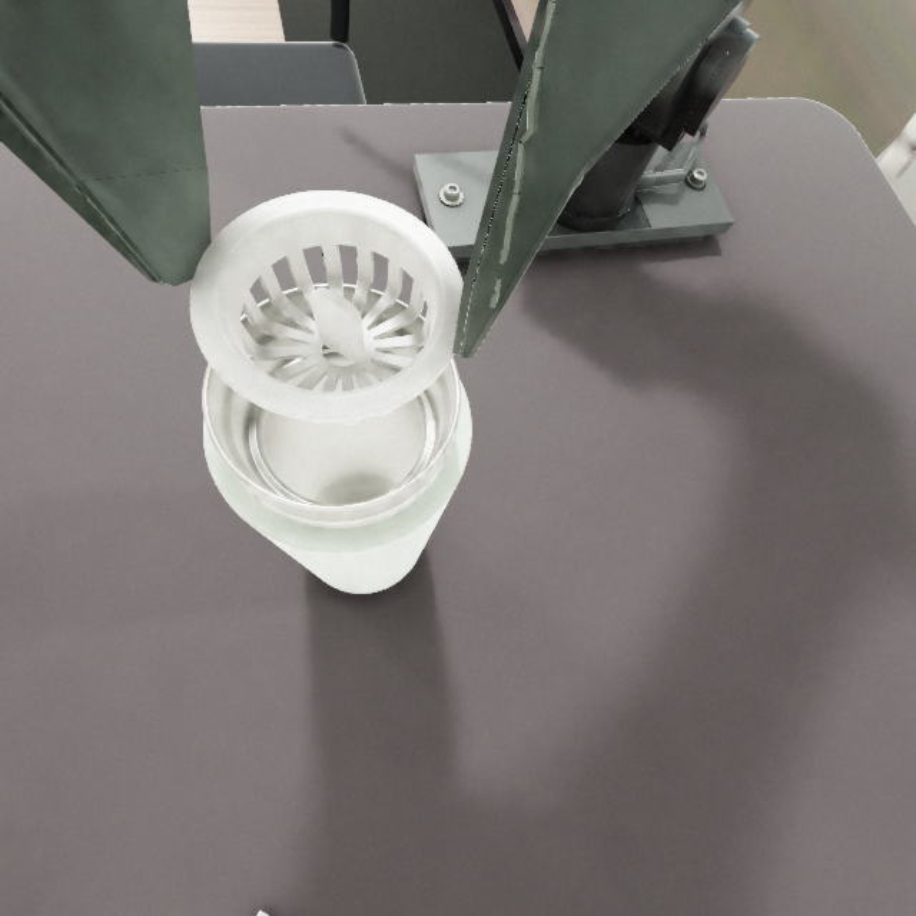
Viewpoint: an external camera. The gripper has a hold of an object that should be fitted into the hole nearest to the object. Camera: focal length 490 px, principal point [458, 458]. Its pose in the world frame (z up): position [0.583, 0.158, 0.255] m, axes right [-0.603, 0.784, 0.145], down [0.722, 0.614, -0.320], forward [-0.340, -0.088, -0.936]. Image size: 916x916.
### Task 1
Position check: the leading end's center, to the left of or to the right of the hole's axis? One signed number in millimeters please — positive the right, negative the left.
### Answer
2.4
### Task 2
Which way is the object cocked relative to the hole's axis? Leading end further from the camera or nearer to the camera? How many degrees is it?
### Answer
0 degrees
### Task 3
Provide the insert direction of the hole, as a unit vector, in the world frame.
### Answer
[0.00, 0.00, -1.00]
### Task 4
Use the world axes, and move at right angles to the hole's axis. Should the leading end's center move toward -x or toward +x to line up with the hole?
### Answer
+x
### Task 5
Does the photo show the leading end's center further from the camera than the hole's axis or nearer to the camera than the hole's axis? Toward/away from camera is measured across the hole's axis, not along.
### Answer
further
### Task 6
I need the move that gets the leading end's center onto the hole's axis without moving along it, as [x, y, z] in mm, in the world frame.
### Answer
[4.5, 1.7, 0.0]
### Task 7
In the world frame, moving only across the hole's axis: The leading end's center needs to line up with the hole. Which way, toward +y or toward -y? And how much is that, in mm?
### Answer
+y, 1.7 mm
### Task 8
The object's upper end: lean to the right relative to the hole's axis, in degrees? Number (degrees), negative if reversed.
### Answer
-1
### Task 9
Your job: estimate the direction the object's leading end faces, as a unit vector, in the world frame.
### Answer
[-0.02, 0.01, -1.00]
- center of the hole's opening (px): [336, 387]
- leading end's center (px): [343, 350]
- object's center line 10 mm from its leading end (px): [337, 320]
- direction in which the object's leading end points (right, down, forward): [-0.12, 0.31, 0.94]
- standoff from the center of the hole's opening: 6.5 mm
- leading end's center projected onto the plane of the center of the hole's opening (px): [345, 367]
